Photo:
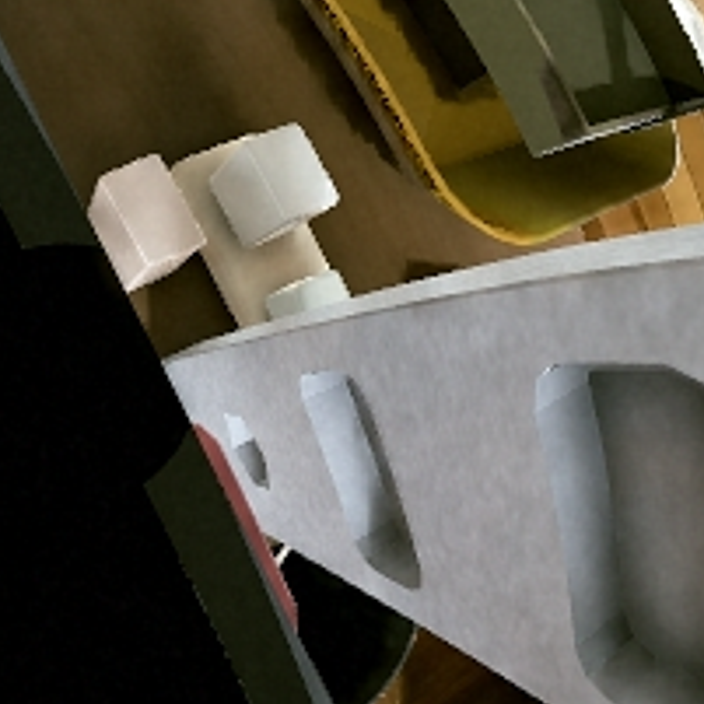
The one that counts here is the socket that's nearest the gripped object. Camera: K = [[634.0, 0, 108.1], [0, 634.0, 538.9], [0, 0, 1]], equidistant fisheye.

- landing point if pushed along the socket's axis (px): (373, 457)
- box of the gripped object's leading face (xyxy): [188, 420, 310, 627]
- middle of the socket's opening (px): (361, 481)
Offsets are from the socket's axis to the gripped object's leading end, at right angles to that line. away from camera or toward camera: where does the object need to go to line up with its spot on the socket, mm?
away from camera, 11 mm
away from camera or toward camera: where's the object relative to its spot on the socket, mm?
toward camera, 11 mm
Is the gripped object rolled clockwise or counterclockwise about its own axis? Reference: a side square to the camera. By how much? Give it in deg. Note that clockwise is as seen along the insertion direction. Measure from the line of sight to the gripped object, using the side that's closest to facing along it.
14° clockwise
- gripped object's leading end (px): (248, 521)
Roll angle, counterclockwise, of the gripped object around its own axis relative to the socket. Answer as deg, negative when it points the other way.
5
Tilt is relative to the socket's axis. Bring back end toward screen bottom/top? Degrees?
Toward screen top, 2°
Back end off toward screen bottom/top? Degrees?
Toward screen bottom, 2°
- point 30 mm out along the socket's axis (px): (238, 544)
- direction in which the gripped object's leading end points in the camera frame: [0.88, -0.47, 0.01]
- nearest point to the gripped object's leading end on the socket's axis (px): (245, 541)
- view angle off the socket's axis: 66°
